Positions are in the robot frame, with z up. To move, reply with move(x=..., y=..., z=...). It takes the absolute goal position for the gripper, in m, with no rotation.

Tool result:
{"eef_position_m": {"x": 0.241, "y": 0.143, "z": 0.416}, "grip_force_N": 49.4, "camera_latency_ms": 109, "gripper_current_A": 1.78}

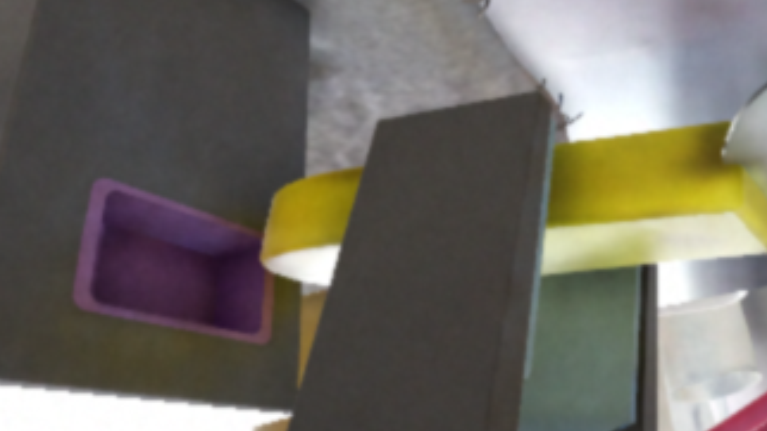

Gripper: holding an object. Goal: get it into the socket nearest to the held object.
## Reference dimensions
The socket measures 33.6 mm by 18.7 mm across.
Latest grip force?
49.4 N
